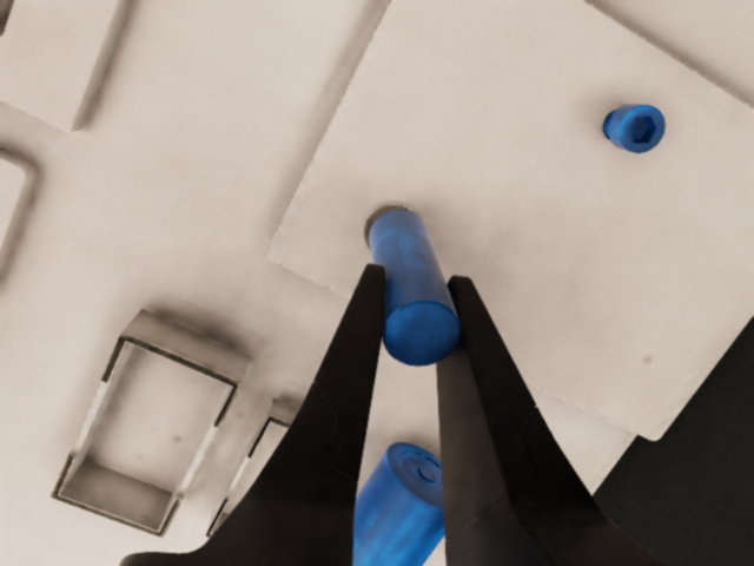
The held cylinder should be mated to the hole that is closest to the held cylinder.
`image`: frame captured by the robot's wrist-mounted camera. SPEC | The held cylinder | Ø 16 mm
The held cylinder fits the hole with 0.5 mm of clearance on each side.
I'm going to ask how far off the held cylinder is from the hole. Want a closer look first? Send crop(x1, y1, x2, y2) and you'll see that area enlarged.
crop(270, 160, 530, 420)
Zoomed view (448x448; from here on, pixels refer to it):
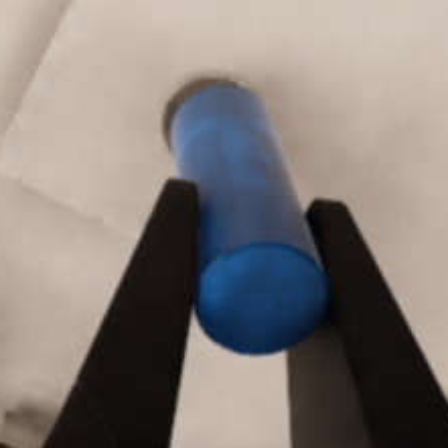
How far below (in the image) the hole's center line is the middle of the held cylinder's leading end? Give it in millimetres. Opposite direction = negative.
-4.2
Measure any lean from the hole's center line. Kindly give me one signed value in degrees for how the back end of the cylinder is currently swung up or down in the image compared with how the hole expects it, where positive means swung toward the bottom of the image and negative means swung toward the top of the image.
+10°
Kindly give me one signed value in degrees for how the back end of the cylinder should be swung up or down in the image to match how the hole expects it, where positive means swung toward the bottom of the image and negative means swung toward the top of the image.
-10°
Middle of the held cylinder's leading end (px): [221, 129]
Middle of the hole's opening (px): [212, 125]
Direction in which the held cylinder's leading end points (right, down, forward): [-0.07, -0.48, 0.88]
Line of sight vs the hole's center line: 15 degrees
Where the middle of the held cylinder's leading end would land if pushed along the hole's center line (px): [211, 102]
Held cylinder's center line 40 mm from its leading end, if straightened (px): [250, 212]
